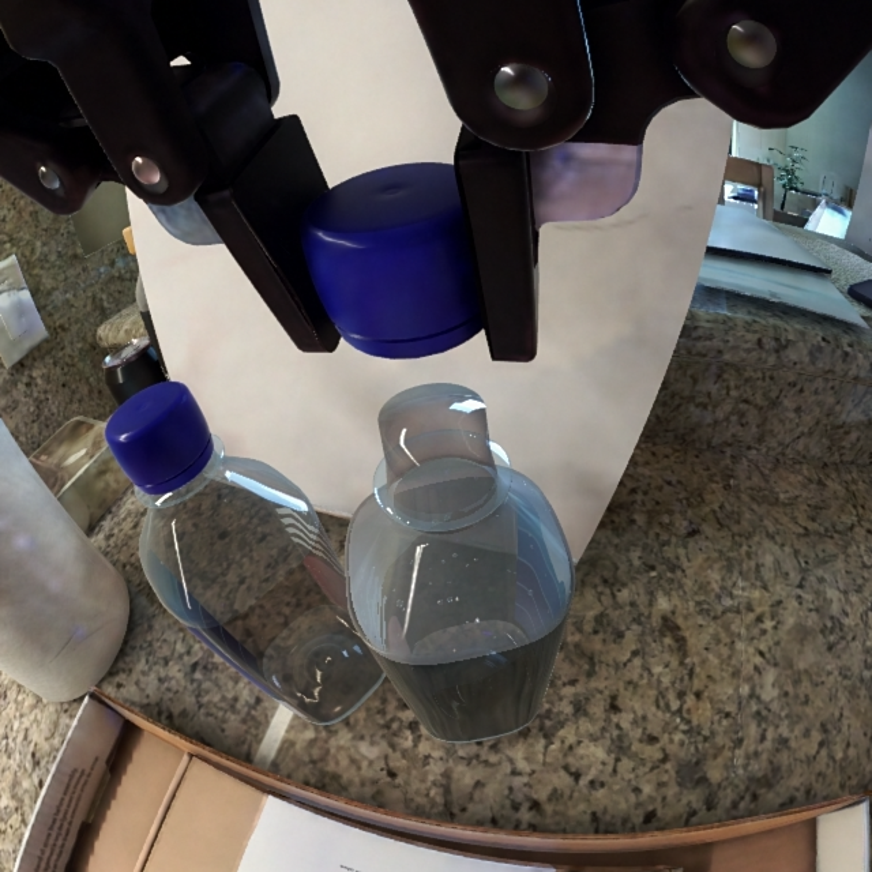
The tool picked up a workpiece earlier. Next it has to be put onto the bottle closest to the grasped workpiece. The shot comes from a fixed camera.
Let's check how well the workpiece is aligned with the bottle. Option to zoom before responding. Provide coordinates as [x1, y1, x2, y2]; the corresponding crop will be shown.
[190, 140, 670, 620]
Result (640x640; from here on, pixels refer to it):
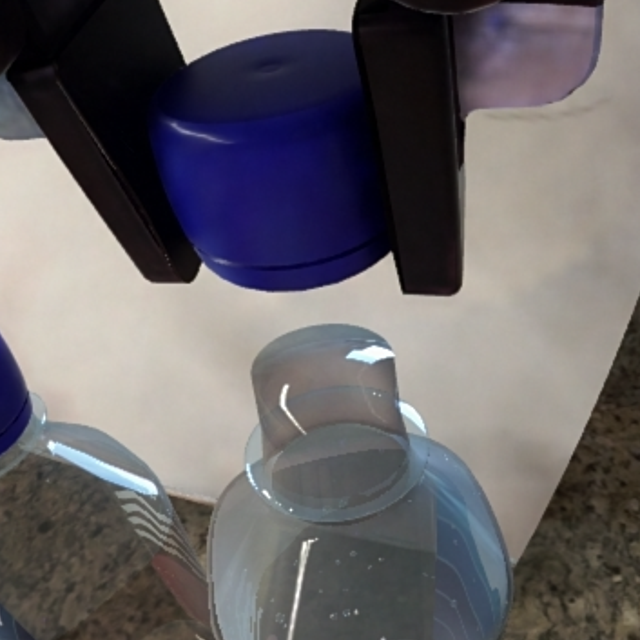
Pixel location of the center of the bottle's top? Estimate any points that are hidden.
(321, 361)
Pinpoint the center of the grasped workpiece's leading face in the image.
(302, 219)
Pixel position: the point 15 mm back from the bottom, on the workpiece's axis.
(281, 119)
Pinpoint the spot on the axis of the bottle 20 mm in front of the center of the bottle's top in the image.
(303, 246)
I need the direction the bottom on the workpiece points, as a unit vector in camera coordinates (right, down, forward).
[0.14, 0.57, 0.81]
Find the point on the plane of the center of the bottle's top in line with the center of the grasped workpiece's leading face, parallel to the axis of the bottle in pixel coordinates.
(326, 371)
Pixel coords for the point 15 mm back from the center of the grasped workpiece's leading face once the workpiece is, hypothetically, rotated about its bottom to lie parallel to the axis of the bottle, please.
(284, 108)
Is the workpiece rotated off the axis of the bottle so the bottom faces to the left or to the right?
right
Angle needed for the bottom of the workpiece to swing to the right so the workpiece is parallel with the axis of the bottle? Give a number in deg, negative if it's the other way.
-2.5
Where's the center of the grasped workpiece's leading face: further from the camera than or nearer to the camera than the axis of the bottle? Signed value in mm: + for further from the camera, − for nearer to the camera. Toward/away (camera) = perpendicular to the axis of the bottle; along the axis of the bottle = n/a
-3
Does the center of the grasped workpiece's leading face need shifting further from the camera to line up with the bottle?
yes
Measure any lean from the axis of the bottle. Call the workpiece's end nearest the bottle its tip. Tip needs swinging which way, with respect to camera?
Toward the camera.
